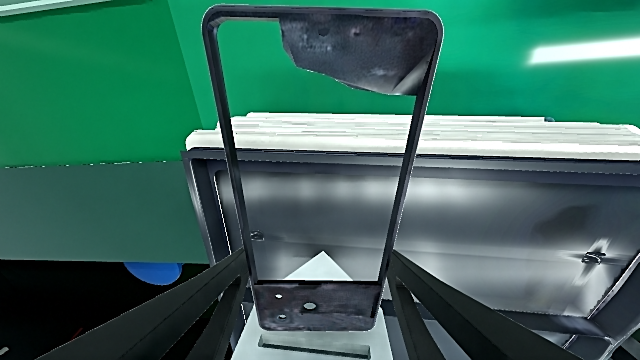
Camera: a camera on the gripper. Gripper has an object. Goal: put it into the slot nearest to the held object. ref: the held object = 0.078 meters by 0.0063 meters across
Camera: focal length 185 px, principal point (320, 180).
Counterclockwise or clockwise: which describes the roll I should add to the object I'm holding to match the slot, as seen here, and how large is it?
Clockwise, 5.5°.
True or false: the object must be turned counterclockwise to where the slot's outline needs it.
False
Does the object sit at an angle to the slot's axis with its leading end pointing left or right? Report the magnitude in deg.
left, 0.7 degrees
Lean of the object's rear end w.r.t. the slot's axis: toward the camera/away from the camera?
toward
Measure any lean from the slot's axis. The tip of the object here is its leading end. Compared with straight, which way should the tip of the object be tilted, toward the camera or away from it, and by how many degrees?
Toward the camera, 2.9°
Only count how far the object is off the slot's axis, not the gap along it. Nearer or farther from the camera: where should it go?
nearer
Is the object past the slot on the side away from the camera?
Yes
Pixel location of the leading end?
(317, 327)
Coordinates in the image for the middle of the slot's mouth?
(313, 346)
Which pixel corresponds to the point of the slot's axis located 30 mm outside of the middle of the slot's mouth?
(313, 318)
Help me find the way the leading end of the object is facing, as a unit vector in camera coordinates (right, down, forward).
[-0.02, 0.91, 0.41]
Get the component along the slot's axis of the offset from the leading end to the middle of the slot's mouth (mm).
16.8 mm
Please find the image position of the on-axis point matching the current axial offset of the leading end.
(313, 331)
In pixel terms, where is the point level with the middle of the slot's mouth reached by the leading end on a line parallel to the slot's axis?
(317, 342)
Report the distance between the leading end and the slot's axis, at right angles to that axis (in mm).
3.5 mm
